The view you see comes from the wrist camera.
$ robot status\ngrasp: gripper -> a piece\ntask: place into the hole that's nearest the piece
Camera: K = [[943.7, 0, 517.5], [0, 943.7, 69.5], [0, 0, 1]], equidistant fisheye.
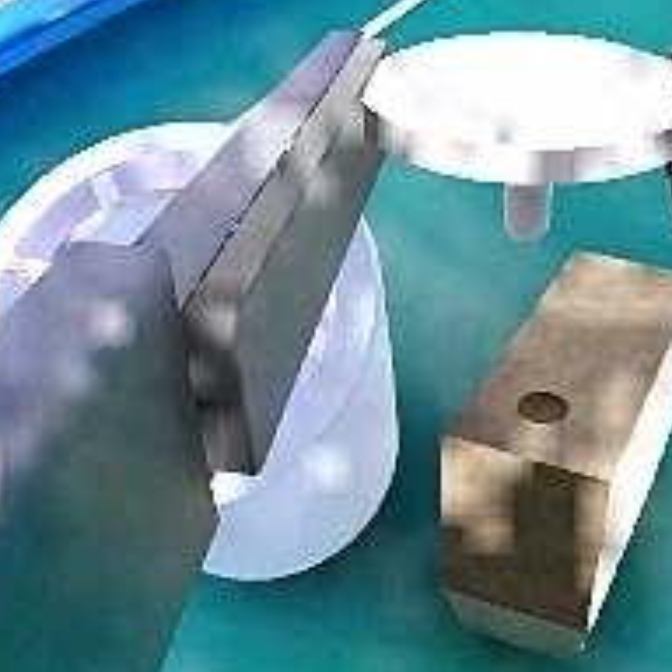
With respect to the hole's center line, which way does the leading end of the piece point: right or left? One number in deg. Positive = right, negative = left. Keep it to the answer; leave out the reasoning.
1.7
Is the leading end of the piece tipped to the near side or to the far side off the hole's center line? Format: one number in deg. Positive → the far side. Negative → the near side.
-0.5
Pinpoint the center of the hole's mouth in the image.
[542, 407]
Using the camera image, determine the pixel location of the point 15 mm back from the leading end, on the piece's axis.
[530, 93]
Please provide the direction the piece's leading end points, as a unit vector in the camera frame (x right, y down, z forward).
[-0.02, 0.95, 0.30]
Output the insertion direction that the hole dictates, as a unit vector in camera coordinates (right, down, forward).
[-0.05, 0.95, 0.31]
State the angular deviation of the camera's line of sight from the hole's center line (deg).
51.4°
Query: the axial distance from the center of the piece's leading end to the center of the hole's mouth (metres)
0.0223 m
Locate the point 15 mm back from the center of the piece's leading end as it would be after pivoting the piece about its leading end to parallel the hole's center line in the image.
[535, 94]
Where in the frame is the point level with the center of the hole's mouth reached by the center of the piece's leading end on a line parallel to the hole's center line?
[514, 407]
